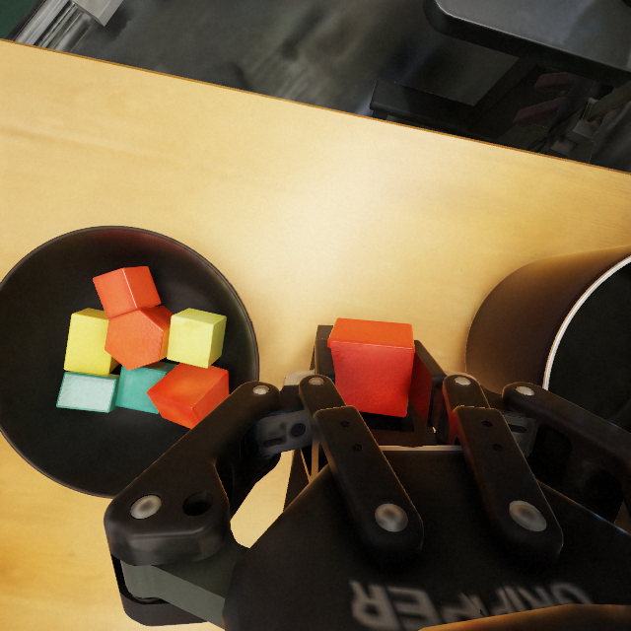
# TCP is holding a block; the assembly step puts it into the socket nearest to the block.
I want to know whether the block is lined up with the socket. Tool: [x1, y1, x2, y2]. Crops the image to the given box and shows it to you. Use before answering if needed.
[290, 320, 440, 470]
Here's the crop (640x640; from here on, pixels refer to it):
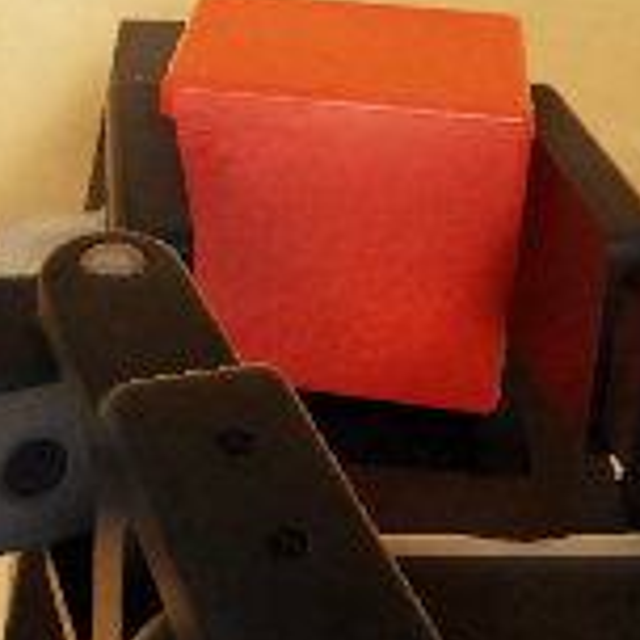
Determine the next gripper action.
Swing the block's rear end 4° to the near side, pivoting on its leading end. Turn it 7° counterclockwise, as seen from its rear end. Then guide it straight in.
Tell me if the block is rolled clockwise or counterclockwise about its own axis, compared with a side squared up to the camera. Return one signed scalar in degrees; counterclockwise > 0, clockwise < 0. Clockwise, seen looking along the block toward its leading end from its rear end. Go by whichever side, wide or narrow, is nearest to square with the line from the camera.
-2
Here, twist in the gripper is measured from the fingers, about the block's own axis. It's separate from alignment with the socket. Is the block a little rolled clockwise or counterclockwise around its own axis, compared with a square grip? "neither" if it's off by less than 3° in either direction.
clockwise
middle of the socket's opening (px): [328, 365]
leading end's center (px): [330, 327]
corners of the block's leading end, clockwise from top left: [190, 248], [491, 285], [496, 420], [153, 373]
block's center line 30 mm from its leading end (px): [348, 89]
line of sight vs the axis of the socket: 50°
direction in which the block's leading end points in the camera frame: [-0.01, 0.92, 0.38]
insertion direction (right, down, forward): [-0.01, 0.89, 0.45]
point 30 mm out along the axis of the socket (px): [348, 143]
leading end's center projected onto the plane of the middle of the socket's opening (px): [327, 360]
